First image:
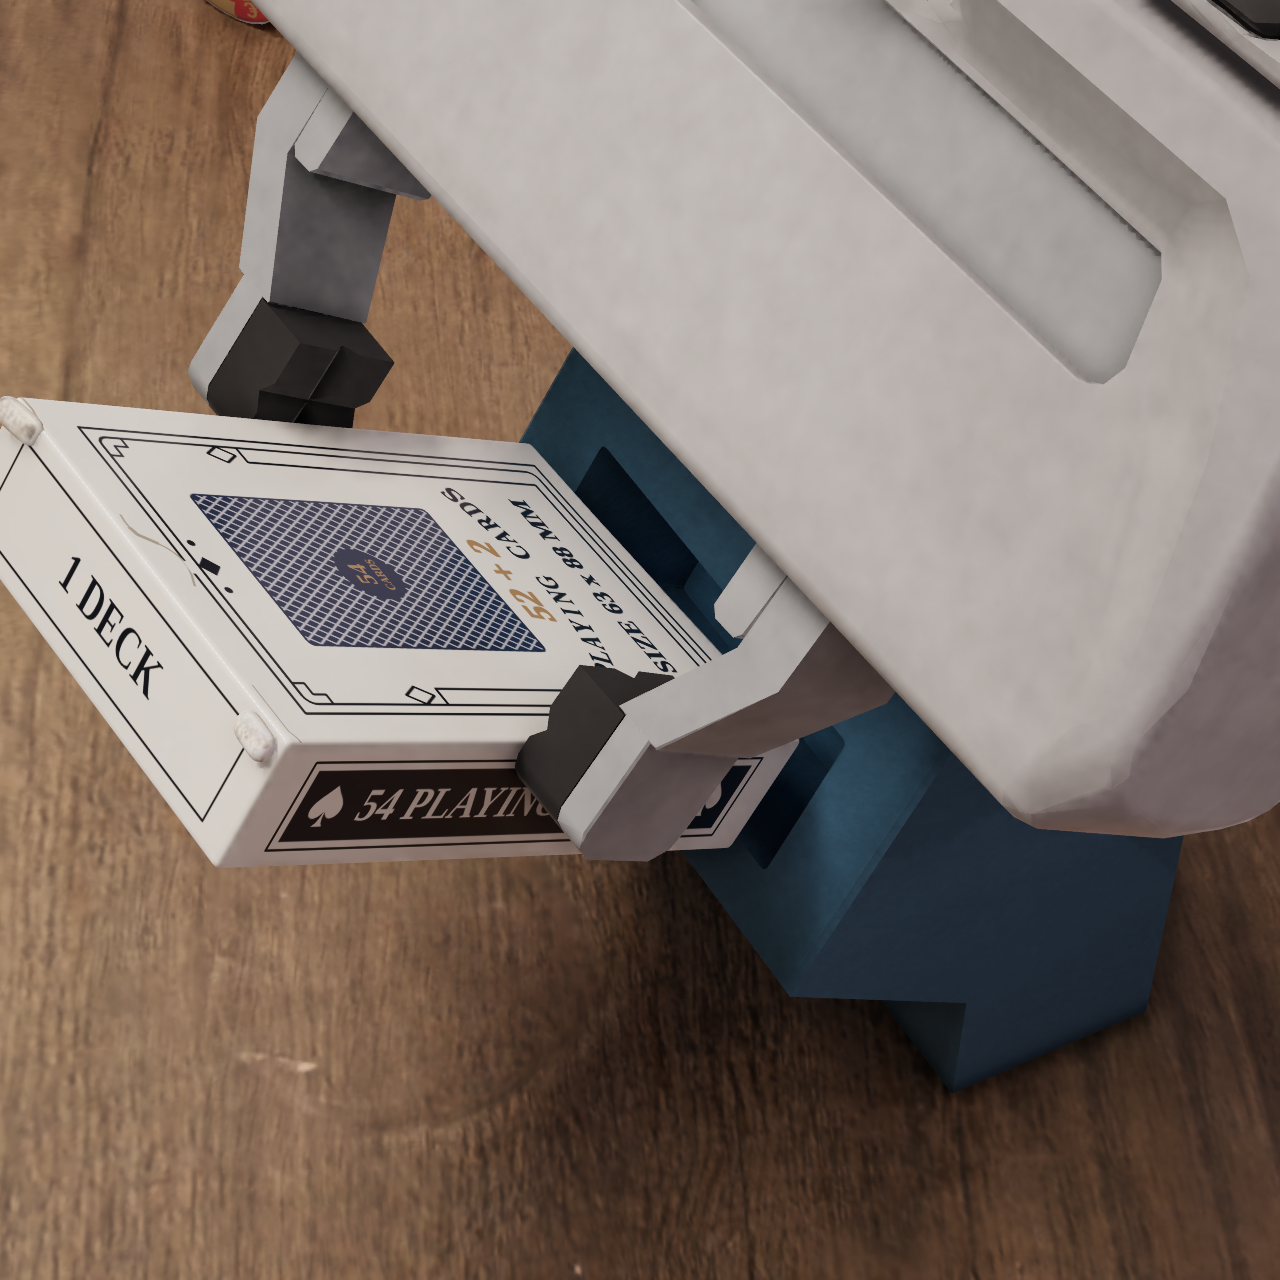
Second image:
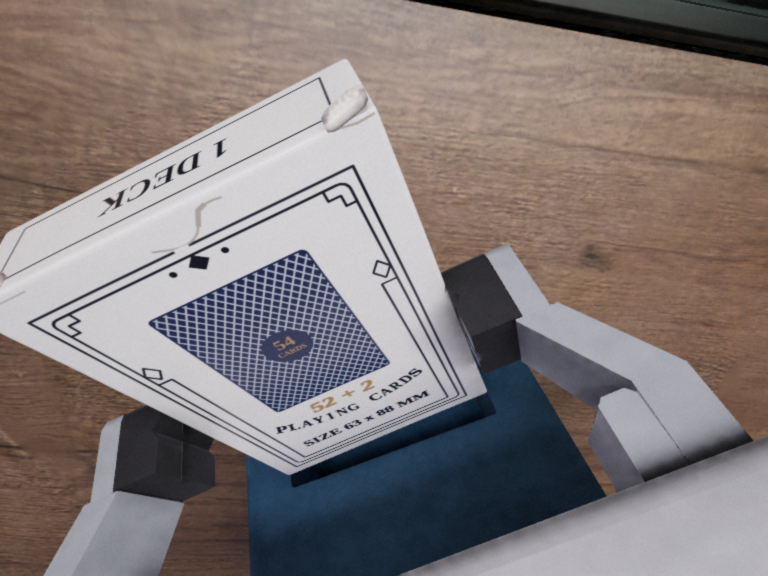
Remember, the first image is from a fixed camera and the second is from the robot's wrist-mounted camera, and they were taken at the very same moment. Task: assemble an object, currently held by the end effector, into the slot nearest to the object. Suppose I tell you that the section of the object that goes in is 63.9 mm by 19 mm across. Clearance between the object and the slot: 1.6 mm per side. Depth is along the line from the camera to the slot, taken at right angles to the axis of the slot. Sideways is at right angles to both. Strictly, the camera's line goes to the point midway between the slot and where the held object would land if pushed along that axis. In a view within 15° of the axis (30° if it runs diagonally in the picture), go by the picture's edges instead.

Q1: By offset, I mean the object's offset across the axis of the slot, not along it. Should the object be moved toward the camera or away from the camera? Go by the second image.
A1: away from the camera

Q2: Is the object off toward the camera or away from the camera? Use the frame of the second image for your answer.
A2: toward the camera

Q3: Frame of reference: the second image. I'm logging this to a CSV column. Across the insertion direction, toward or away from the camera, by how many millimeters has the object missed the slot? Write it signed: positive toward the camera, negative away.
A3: 1

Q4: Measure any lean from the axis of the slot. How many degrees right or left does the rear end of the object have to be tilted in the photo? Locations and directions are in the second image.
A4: 8° right.

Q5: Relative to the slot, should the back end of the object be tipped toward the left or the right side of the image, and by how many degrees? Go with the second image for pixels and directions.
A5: Toward the right side, 8 degrees

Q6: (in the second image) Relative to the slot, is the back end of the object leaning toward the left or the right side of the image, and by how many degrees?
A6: Toward the left side, 8 degrees
